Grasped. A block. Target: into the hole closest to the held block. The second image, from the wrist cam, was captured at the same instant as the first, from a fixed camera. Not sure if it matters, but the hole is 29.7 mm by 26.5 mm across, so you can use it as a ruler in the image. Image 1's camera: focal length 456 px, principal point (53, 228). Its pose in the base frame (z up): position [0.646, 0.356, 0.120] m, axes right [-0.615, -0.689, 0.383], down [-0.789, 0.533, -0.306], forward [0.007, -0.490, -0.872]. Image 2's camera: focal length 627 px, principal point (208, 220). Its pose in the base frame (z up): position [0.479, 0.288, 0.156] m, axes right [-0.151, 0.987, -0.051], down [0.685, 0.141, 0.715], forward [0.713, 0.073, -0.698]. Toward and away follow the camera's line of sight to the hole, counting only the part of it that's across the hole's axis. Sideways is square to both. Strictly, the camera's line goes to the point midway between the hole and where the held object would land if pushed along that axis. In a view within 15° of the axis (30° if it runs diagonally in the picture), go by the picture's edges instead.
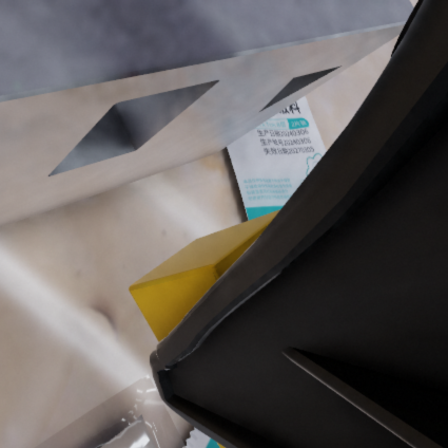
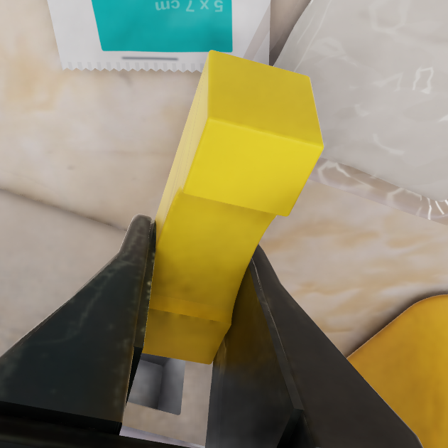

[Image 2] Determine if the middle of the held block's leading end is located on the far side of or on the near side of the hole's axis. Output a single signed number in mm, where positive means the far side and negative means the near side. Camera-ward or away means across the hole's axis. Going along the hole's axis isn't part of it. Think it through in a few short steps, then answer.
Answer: Image 2: leading end at (172, 319), hole at (145, 361)
Image 1: leading end at (202, 249), hole at (128, 131)
Let g be the gap along the axis, d the offset away from image 2's camera, and s the offset to the right in image 2
s ≈ -0.9 mm
In image 2 it looks 13.5 mm out along the axis: 0.57 g + 0.82 d = 13.5
In image 1 it looks 26.7 mm out along the axis: 0.97 g + 0.1 d - 0.23 s = 26.7
Solving: g = 27.6 mm, d = -2.7 mm
So: -2.7
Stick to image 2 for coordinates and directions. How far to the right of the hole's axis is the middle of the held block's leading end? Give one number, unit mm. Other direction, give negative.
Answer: -0.9
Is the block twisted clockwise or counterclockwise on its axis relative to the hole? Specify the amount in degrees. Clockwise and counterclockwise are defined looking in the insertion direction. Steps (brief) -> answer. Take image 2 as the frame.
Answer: Across its leading end, its midline runs from (131, 312) to (211, 326)
Matched to the hole, that would run from (131, 311) to (211, 327)
So it's rolled about 2° counterclockwise
So: 2 degrees counterclockwise
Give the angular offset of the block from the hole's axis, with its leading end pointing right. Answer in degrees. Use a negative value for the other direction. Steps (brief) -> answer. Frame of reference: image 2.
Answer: Leading end at (172, 319)
50 mm back along its center line: (225, 190)
If it were straight, that would be at (253, 206)
The difference has a component of 32.4 px left
At about 4.38 px/mm, that's 32.4 / 4.38 = 7.4 mm
Its back end leans asin(7.4 / 50) = 9° that way, so its leading end points right
So: +9
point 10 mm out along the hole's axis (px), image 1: (149, 175)
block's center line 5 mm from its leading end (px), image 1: (215, 271)
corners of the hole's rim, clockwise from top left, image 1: (115, 102), (221, 79), (136, 150), (46, 177)
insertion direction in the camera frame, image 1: [-0.41, -0.90, 0.14]
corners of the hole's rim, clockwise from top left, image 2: (113, 310), (188, 333), (180, 415), (96, 393)
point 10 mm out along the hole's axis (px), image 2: (157, 345)
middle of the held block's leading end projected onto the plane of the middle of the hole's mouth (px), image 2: (138, 365)
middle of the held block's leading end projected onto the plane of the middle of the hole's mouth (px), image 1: (140, 124)
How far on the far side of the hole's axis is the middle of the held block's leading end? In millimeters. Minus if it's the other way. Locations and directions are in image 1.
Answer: -0.2
